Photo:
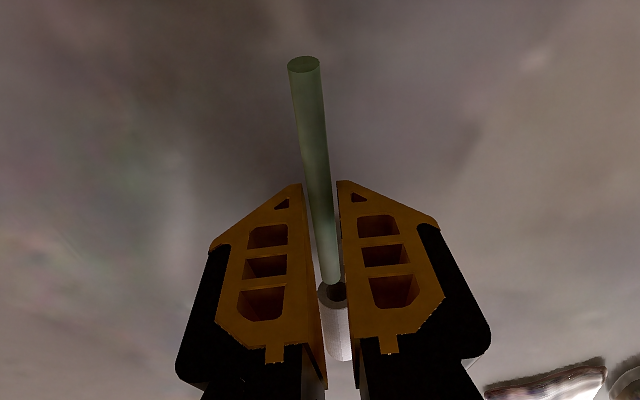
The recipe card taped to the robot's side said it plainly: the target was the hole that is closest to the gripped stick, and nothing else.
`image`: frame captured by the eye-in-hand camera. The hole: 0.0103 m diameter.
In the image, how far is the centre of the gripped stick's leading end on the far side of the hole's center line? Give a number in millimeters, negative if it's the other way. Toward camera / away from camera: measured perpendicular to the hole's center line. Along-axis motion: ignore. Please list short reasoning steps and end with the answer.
Leading end at (330, 276), hole at (337, 291)
Gap along the axis ≈ 8.7 mm
Pushed straight in, it lands at (332, 288)
Its miss has a component of 3.3 px farther from the camera
Scale that way ≈ 1.94 px/mm
Offset = 3.3 / 1.94 = 1.7 mm
Final answer: 1.7
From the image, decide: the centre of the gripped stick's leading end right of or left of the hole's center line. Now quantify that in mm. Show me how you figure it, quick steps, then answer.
Leading end at (330, 276), hole at (337, 291)
Gap along the axis ≈ 8.7 mm
Pushed straight in, it lands at (332, 288)
Its miss has a component of 4.8 px left
Scale that way ≈ 2.33 px/mm
Offset = 4.8 / 2.33 = 2.1 mm
Final answer: Left, 2.1 mm
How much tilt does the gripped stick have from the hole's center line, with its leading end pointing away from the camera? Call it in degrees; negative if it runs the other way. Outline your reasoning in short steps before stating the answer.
Leading end at (330, 276)
50 mm back along its center line: (320, 194)
If it were straight, that would be at (319, 184)
The difference has a component of 10.0 px closer to the camera
At about 1.95 px/mm, that's 10.0 / 1.95 = 5.1 mm
Its tail end leans asin(5.1 / 50) = 6° that way, so its leading end points farther from the camera
Final answer: 6
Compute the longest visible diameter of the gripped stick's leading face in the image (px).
19 px
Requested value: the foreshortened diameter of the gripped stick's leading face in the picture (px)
16 px
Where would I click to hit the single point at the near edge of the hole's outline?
(338, 301)
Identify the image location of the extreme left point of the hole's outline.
(325, 292)
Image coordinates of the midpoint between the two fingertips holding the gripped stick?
(320, 193)
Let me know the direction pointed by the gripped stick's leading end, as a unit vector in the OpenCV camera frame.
[0.09, 0.67, 0.74]
